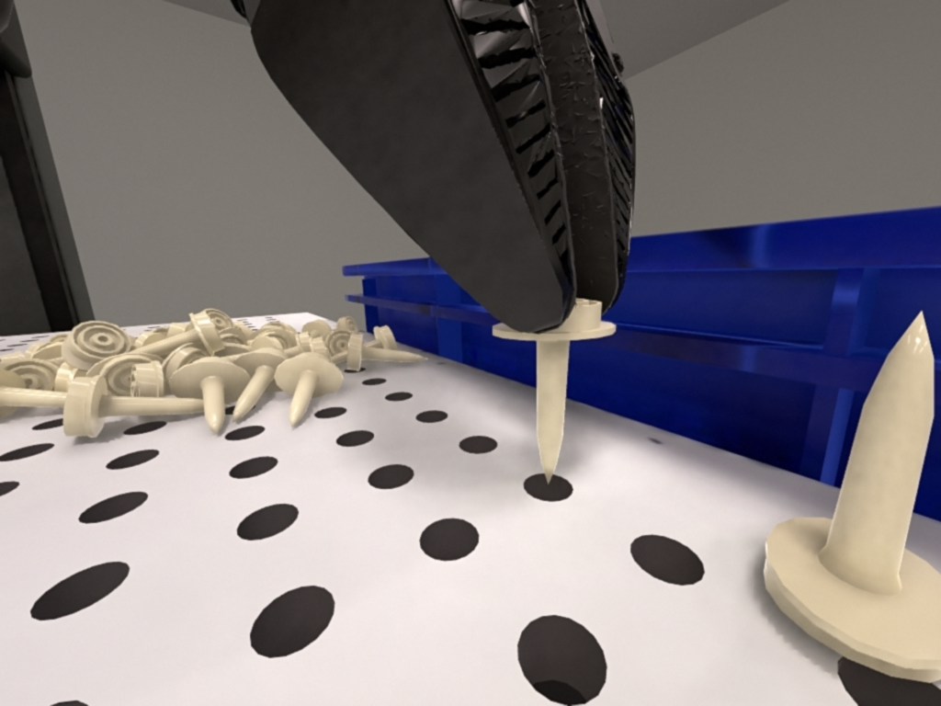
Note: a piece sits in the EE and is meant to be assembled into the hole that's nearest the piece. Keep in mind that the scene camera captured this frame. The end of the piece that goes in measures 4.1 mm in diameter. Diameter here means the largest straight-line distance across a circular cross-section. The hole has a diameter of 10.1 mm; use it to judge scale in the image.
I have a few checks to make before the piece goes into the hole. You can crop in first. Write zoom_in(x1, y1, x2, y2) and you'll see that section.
zoom_in(410, 320, 640, 550)
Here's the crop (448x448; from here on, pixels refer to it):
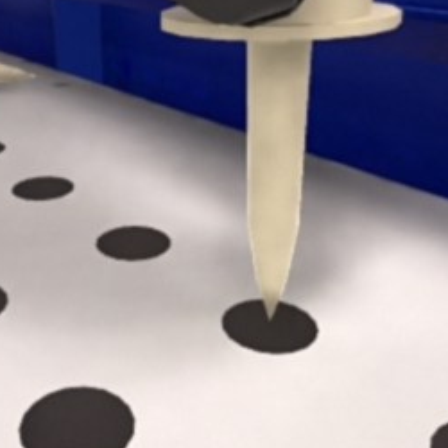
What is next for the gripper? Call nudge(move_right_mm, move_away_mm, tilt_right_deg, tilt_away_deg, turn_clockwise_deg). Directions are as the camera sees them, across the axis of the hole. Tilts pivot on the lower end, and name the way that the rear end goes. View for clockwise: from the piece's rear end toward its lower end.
nudge(-0.1, -0.1, 0, 0, 0)
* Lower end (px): (270, 321)
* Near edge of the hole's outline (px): (268, 354)
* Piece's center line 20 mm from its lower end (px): (275, 144)
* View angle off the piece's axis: 58°
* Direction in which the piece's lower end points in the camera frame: [0.02, 0.97, 0.22]
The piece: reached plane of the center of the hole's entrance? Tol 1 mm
Yes
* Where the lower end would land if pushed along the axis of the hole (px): (269, 324)
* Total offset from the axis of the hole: 0.1 mm
